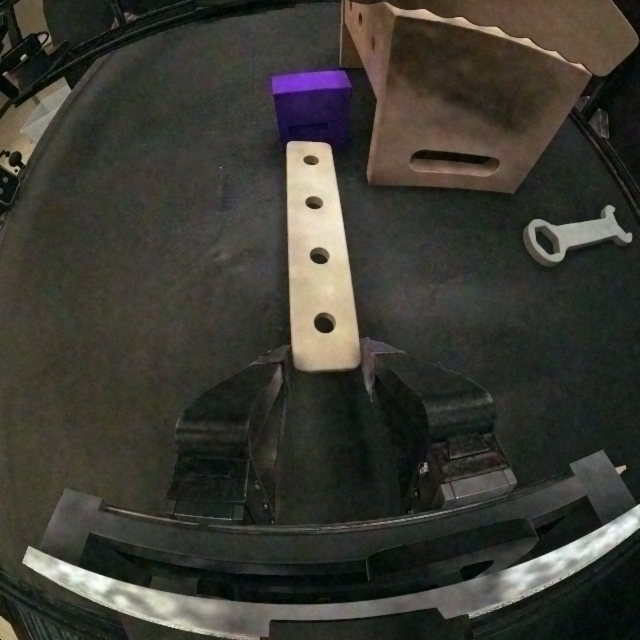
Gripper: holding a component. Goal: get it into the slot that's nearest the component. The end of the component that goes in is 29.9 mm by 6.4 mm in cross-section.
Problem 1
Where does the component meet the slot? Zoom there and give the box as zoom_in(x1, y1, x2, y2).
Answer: zoom_in(160, 50, 410, 300)
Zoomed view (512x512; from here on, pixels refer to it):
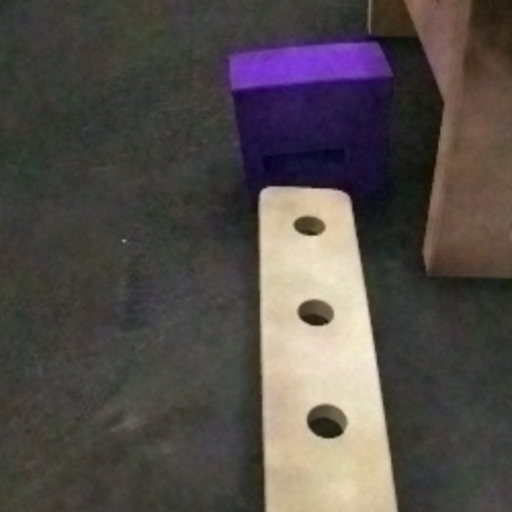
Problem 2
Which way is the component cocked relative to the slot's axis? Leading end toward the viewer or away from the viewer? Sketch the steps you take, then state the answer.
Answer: Leading end at (303, 193)
50 mm back along its center line: (312, 296)
If it were straight, that would be at (323, 301)
The difference has a component of 6.5 px toward the viewer
At about 2.21 px/mm, that's 6.5 / 2.21 = 2.9 mm
Its rear end leans asin(2.9 / 50) = 3° that way, so its leading end points away from the viewer
=> Away
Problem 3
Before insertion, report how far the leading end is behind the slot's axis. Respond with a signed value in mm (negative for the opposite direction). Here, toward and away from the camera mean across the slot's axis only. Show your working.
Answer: Leading end at (303, 193), slot at (305, 159)
Gap along the axis ≈ 23.2 mm
Pushed straight in, it lands at (295, 154)
Its miss has a component of 7.0 px toward the viewer
Scale that way ≈ 2.1 px/mm
Offset = 7.0 / 2.1 = 3.3 mm
=> -3.3
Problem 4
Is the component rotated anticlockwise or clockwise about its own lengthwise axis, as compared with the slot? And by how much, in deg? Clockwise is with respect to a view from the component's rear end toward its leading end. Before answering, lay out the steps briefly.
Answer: Across its leading end, its midline runs from (263, 192) to (342, 195)
Matched to the slot, that would run from (263, 196) to (343, 190)
So it's rolled about 8° clockwise
=> Clockwise, 8°
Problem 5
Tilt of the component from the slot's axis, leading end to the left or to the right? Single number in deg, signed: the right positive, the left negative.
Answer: 3
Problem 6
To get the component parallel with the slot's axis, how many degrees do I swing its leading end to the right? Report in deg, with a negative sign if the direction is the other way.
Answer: -3
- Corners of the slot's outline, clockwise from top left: (261, 156), (348, 147), (348, 163), (263, 172)
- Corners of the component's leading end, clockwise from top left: (263, 184), (344, 188), (341, 202), (262, 199)
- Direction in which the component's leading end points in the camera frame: [-0.07, -0.93, 0.35]
